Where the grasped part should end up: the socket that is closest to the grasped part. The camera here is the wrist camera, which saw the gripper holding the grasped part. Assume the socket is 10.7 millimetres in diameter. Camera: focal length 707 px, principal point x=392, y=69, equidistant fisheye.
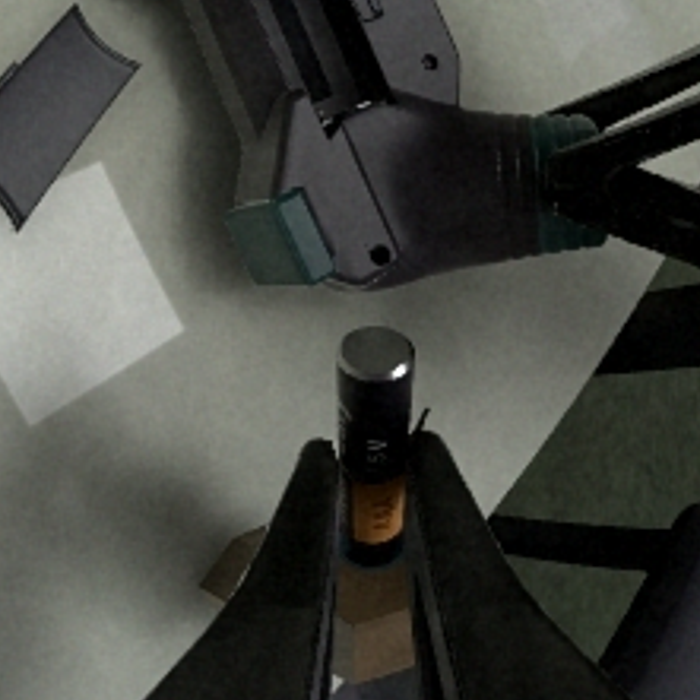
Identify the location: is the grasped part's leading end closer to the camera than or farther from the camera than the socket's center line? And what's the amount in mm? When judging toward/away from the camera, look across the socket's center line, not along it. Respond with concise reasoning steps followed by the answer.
Leading end at x=371, y=528, socket at x=371, y=540
Gap along the axis ≈ 1.4 mm
Pushed straight in, it lands at x=371, y=532
Its miss has a component of 7.6 px farther from the camera
Scale that way ≈ 4.8 px/mm
Offset = 7.6 / 4.8 = 1.6 mm
Answer: Farther, 1.6 mm
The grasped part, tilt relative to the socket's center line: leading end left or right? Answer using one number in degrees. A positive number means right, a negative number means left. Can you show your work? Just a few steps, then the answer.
Leading end at x=371, y=528
30 mm back along its center line: x=373, y=420
If it were straight, that would be at x=375, y=420
The difference has a component of 2.1 px left
At about 7.26 px/mm, that's 2.1 / 7.26 = 0.3 mm
Its back end leans asin(0.3 / 30) = 1° that way, so its leading end points right
Answer: +1
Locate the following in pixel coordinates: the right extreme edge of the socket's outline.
x=404, y=541
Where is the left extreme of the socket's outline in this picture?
x=339, y=538
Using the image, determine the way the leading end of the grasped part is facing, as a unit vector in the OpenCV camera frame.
[-0.03, 0.93, 0.37]
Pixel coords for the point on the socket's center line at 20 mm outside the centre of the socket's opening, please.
x=374, y=475
